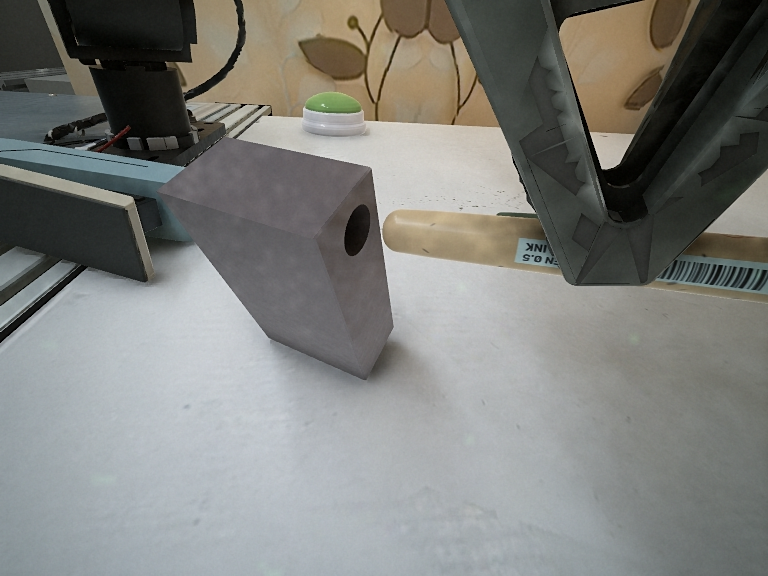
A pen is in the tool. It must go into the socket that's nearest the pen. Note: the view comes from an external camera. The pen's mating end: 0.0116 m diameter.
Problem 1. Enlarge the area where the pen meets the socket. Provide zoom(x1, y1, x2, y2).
zoom(290, 100, 580, 390)
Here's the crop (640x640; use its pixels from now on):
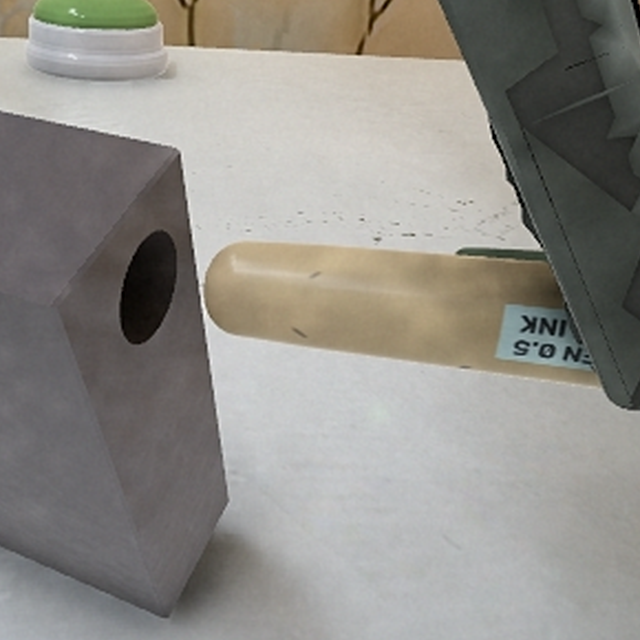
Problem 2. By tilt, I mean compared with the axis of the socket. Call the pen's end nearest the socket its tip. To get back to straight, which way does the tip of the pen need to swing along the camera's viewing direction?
Away from the camera
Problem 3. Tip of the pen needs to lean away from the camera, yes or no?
Yes
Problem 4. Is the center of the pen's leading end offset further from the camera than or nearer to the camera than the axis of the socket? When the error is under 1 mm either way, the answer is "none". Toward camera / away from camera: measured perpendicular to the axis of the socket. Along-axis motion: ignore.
Further
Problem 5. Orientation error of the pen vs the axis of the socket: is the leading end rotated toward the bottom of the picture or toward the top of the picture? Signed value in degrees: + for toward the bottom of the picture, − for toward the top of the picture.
9
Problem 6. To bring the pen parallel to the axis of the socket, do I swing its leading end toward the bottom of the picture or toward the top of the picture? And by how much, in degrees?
Up, 9 deg
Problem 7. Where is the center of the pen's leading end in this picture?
(207, 285)
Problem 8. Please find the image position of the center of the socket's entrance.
(150, 288)
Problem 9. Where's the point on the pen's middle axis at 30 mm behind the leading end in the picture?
(491, 316)
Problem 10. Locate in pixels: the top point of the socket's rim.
(164, 230)
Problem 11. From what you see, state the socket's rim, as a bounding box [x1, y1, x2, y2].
[119, 230, 177, 344]
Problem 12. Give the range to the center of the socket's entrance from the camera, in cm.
8.2 cm
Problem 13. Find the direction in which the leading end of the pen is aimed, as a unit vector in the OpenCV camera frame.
[-0.96, -0.15, 0.25]
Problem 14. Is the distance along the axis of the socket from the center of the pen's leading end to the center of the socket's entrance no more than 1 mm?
No
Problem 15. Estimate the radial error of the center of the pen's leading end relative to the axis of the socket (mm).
5.3 mm
